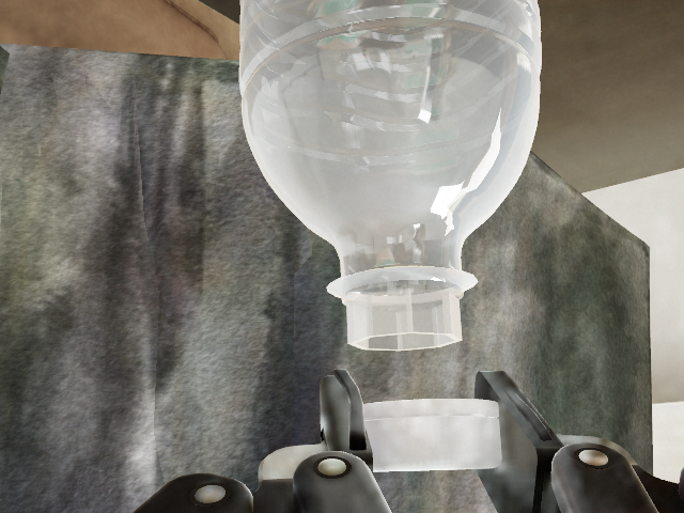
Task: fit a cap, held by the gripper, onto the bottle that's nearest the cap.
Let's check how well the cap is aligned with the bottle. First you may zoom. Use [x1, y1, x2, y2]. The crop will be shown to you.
[270, 250, 520, 500]
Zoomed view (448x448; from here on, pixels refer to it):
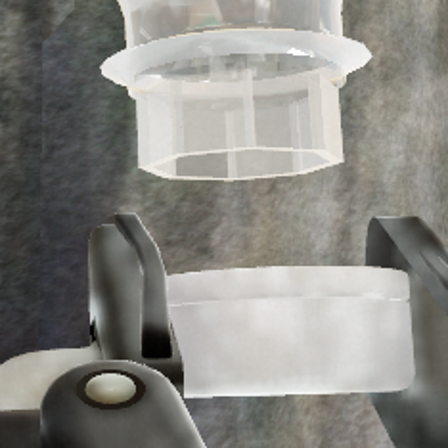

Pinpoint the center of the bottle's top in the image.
(242,165)

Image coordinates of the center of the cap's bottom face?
(274,278)

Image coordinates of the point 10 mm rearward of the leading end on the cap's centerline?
(280,372)

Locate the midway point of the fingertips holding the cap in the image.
(253,297)

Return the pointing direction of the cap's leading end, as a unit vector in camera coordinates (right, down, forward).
[-0.03, -0.96, 0.27]

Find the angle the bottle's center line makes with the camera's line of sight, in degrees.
81°

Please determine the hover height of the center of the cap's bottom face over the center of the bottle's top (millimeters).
13 mm

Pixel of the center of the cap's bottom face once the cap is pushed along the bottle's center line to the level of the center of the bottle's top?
(267,158)

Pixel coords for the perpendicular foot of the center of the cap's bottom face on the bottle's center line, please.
(249,282)

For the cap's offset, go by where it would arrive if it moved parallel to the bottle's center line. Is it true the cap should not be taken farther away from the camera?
No

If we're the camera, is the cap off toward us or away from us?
toward us

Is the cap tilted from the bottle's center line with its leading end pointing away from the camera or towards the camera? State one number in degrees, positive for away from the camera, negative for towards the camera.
0
